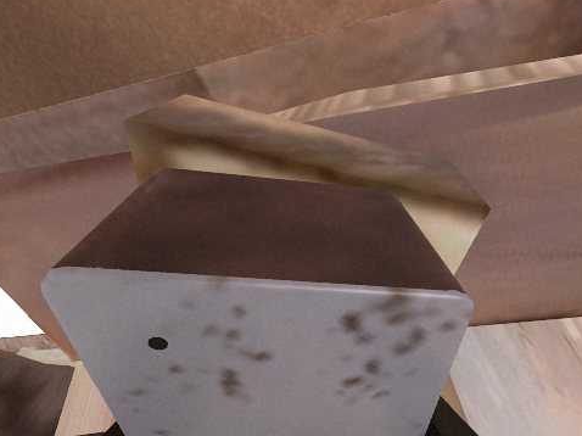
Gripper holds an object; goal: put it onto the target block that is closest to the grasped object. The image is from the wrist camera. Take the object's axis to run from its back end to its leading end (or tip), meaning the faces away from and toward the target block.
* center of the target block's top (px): [288, 324]
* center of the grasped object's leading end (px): [285, 342]
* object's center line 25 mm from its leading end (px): [284, 425]
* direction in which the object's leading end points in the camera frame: [-0.05, -0.47, 0.88]
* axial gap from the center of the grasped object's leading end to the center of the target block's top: 10.0 mm
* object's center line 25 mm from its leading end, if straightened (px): [273, 427]
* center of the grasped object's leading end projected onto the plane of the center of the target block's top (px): [288, 317]

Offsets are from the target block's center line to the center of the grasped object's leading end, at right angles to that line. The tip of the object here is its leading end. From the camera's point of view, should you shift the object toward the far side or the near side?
The far side

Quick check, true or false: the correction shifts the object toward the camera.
False

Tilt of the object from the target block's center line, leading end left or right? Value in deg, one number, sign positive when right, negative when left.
-7

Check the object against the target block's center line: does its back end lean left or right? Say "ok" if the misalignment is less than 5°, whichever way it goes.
right

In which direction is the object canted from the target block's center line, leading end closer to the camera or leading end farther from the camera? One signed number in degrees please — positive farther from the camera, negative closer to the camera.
4

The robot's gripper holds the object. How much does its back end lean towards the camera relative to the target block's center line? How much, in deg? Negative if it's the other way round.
4

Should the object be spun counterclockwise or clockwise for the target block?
Clockwise

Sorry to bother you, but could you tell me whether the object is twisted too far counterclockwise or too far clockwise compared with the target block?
Counterclockwise

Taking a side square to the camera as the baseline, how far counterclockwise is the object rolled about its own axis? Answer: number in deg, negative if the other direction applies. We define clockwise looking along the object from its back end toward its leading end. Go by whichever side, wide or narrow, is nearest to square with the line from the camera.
2
